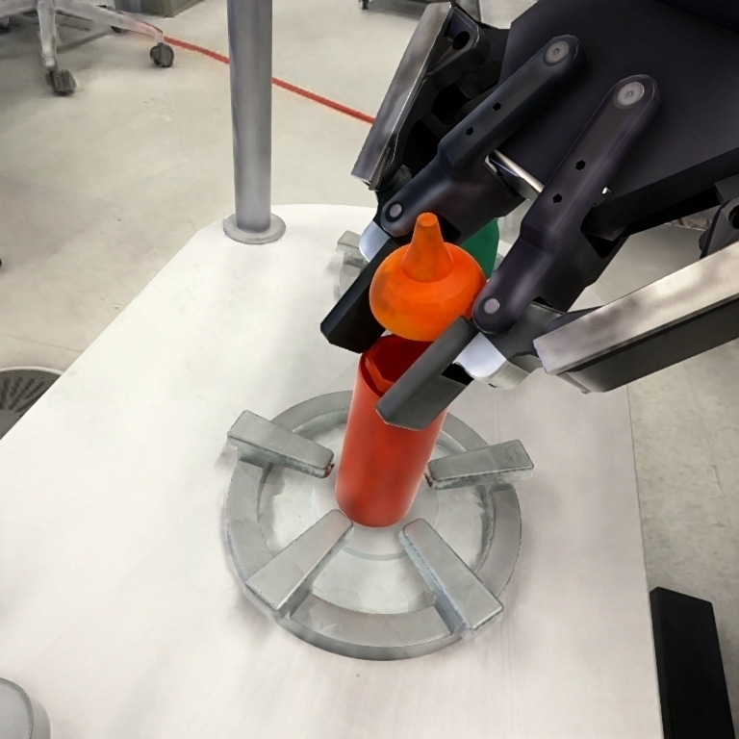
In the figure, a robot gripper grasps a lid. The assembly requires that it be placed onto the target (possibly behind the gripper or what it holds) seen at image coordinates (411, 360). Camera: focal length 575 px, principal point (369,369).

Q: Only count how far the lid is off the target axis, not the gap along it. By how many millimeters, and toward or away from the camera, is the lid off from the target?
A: 2 mm toward the camera.
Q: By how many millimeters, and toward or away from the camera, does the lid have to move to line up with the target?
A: 2 mm away from the camera.
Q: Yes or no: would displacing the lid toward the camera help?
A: No
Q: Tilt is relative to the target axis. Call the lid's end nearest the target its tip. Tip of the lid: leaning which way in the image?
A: Right
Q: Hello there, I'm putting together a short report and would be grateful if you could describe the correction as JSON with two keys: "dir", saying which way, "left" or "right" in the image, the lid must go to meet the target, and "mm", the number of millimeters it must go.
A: {"dir": "left", "mm": 1}
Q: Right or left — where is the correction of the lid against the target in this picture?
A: Left
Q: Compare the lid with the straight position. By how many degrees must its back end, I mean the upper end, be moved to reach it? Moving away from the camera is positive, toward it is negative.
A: +11°
